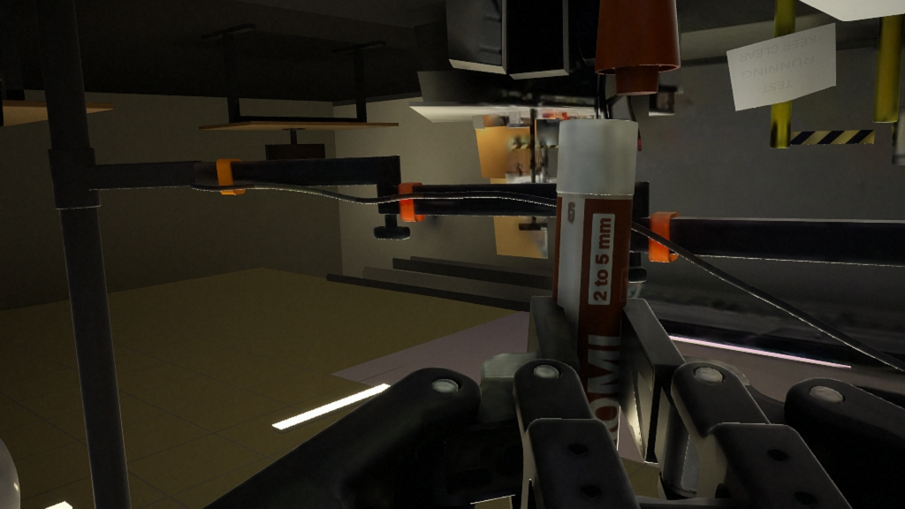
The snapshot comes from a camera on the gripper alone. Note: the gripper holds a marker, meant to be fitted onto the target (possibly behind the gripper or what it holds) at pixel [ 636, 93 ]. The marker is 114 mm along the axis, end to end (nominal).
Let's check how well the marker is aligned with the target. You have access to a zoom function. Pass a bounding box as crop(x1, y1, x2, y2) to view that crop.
crop(450, 70, 670, 290)
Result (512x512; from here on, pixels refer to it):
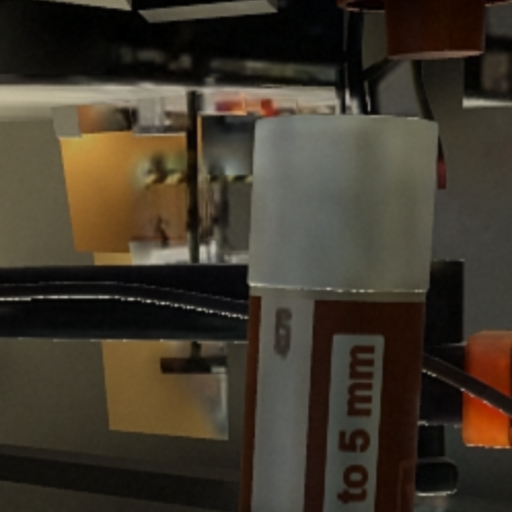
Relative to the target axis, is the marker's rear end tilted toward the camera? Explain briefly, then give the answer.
If it were straight, the marker would be seen about 88° from end-on
It's seen about 86° from end-on
Its rear end leans 88 - 86 = 2° toward the camera, so its leading end points away from the camera
Answer: Yes
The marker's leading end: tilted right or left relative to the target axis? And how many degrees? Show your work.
Leading end at (346, 121)
30 mm back along its center line: (329, 421)
If it were straight, that would be at (347, 420)
The difference has a component of 17.3 px left
At about 10.04 px/mm, that's 17.3 / 10.04 = 1.7 mm
Its rear end leans asin(1.7 / 30) = 3° that way, so its leading end points right
Answer: Right, 3°
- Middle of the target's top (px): (434, 55)
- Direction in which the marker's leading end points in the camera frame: [0.03, -0.99, -0.12]
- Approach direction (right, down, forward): [-0.04, -0.99, -0.14]
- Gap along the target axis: 5.9 mm
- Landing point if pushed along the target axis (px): (345, 60)
